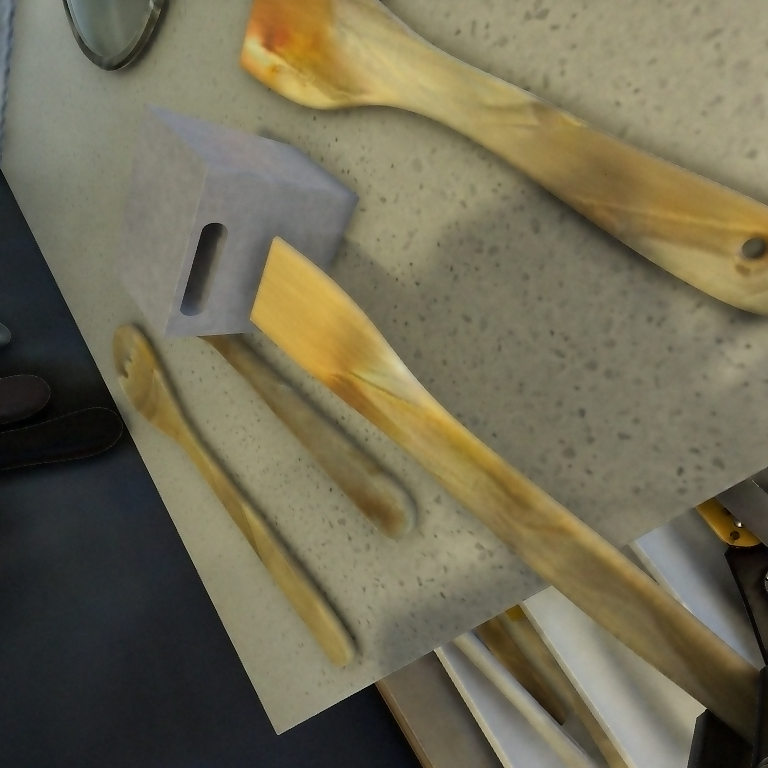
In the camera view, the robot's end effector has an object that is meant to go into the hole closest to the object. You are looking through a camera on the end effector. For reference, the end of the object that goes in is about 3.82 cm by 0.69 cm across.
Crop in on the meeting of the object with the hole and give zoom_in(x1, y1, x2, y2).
zoom_in(130, 100, 540, 510)
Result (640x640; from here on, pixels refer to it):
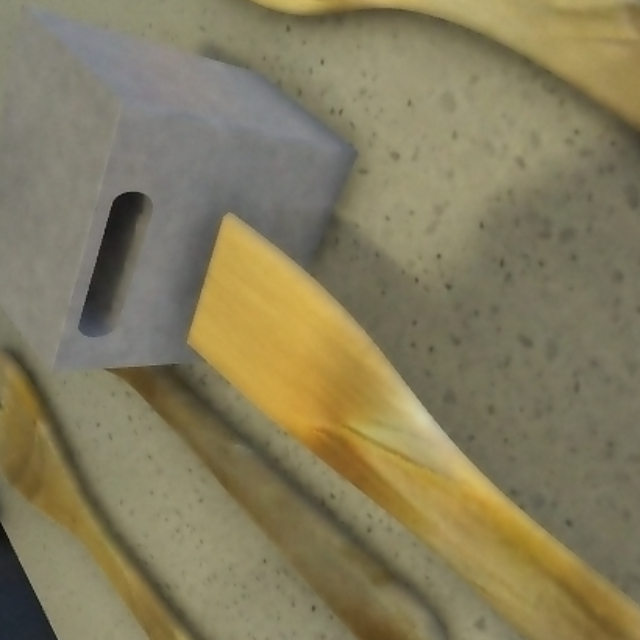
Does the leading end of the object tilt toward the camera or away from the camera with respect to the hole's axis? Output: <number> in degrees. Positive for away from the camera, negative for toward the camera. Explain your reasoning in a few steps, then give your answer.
If it were straight, the object would be seen about 48° from end-on
It's seen about 46° from end-on
Its tail end leans 48 - 46 = 2° toward the camera, so its leading end points away from the camera
So: +2
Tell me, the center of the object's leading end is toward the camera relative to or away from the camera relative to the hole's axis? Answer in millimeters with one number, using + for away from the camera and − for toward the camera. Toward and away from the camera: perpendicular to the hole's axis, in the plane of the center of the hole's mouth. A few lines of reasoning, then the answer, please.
Leading end at (208, 280), hole at (115, 268)
Gap along the axis ≈ 11.6 mm
Pushed straight in, it lands at (185, 255)
Its miss has a component of 36.2 px away from the camera
Scale that way ≈ 2.95 px/mm
Offset = 36.2 / 2.95 = 12.3 mm
So: +12.3
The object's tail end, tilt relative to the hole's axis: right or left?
Right
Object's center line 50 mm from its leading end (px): (334, 384)
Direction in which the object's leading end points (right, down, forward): [-0.69, -0.58, 0.43]
